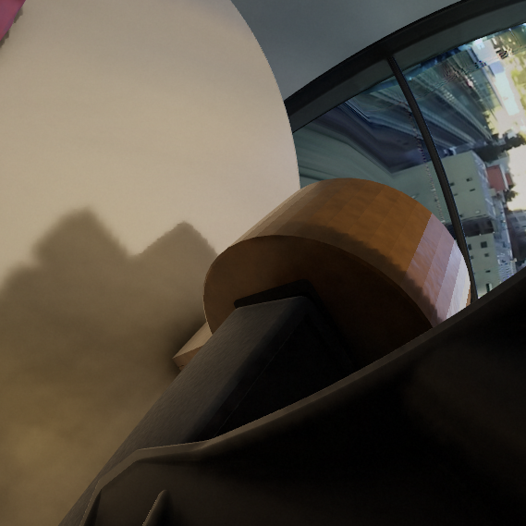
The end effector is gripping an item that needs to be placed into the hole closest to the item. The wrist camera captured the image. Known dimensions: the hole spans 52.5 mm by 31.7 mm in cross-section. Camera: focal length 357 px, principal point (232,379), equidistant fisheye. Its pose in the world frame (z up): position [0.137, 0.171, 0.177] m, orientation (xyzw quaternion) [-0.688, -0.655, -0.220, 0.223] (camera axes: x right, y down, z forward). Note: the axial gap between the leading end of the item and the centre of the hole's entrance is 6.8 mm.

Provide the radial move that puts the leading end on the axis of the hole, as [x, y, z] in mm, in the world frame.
[5.3, 4.9, -9.7]
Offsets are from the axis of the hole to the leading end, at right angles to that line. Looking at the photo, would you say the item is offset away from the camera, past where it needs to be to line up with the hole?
No
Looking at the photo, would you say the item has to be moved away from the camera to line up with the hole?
Yes
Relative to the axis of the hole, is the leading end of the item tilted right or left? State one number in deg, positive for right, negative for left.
0
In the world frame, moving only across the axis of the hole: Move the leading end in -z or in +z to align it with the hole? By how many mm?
9.7 mm -z
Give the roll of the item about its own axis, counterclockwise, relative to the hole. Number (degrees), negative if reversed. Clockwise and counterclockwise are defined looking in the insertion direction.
-1
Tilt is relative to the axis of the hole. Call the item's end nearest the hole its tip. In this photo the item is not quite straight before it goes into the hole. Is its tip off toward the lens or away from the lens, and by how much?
Toward the lens, 6°
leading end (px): (314,356)
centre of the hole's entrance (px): (311,360)
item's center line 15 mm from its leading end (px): (289,393)
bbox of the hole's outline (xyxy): [241, 290, 378, 412]
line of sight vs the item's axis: 59 degrees
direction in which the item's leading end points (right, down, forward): [0.58, -0.74, 0.34]
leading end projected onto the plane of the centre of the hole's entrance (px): (323,342)
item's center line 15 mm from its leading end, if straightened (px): (291,391)
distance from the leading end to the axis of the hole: 12.1 mm
